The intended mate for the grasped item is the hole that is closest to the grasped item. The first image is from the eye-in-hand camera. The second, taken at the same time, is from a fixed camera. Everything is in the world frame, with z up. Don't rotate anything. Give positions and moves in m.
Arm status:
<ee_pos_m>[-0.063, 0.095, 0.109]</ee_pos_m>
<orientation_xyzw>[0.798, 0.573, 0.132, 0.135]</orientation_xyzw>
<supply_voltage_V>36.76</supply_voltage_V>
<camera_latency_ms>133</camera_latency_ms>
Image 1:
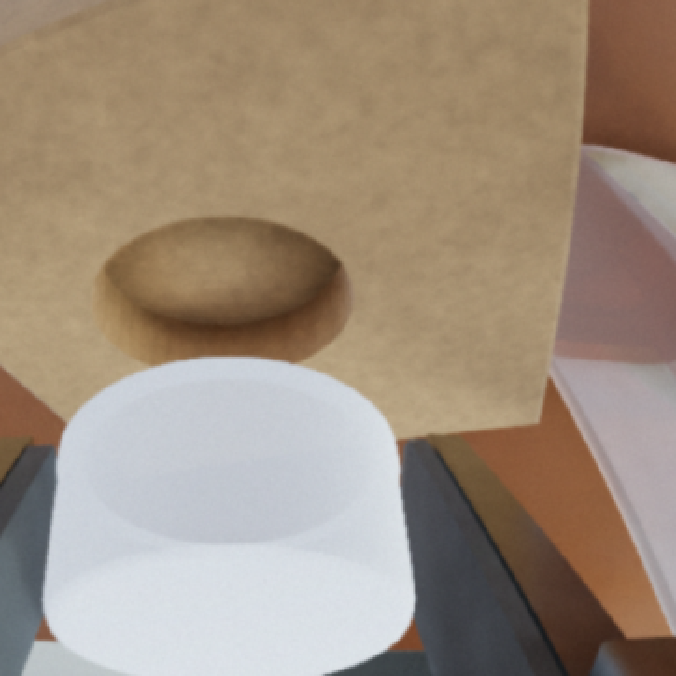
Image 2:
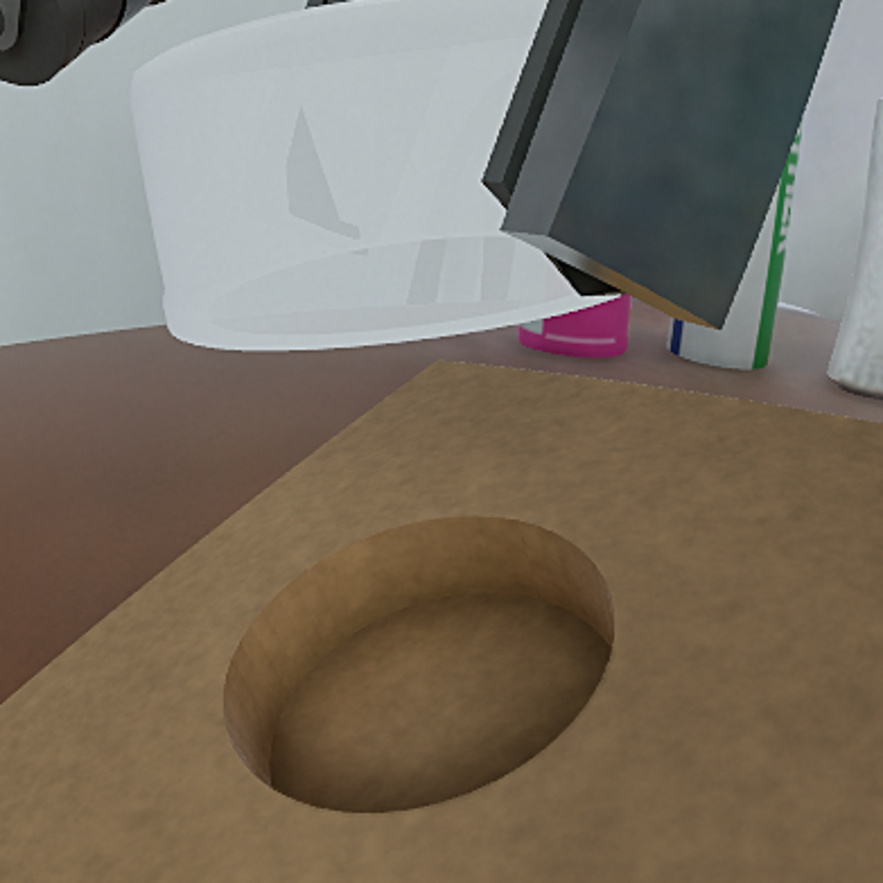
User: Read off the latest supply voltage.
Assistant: 36.76 V

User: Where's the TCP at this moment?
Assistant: [-0.063, 0.095, 0.109]

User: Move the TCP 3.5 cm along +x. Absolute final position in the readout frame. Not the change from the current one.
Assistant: [-0.028, 0.095, 0.109]
